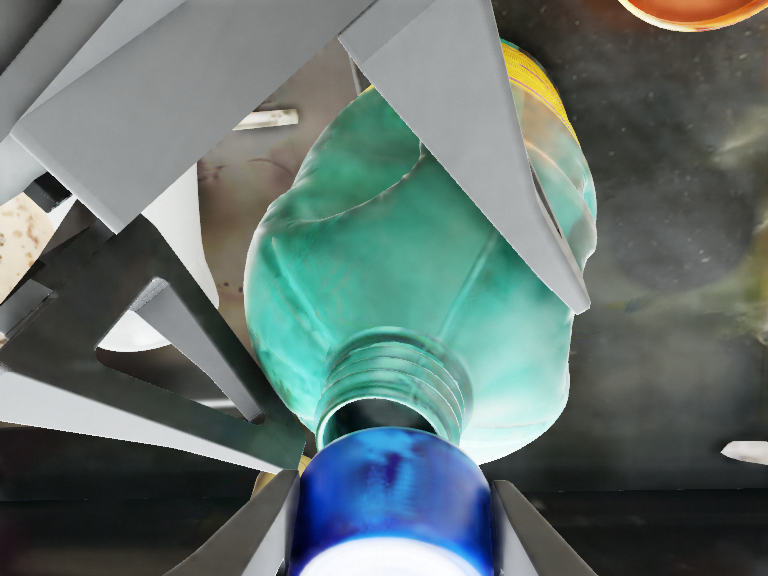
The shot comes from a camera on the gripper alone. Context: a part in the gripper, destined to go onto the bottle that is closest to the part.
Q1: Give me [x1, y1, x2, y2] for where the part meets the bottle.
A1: [280, 276, 580, 576]
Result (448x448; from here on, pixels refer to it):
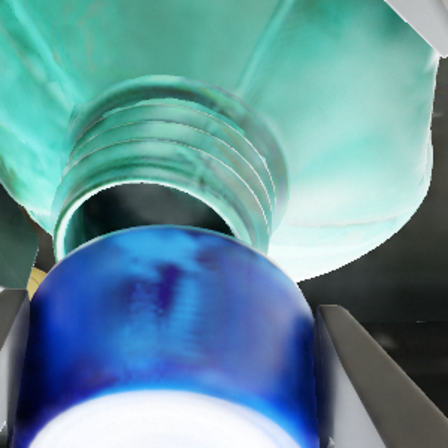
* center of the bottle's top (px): [150, 260]
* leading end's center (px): [169, 331]
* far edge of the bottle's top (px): [133, 334]
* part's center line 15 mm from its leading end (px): [165, 439]
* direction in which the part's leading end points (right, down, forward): [0.04, -0.50, 0.87]
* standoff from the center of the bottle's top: 12 mm
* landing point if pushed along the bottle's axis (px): [184, 265]
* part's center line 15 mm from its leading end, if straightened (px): [147, 432]
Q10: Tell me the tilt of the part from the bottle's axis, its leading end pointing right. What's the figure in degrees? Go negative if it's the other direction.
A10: -8
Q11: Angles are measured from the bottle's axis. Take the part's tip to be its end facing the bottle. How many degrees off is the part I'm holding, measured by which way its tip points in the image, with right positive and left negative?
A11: -8°
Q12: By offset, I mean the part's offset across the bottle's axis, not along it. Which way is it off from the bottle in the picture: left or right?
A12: Right
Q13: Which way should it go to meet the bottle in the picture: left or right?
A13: Left
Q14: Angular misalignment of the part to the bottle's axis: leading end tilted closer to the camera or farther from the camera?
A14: closer
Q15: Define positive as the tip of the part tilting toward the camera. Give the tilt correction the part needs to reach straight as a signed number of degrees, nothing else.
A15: -2
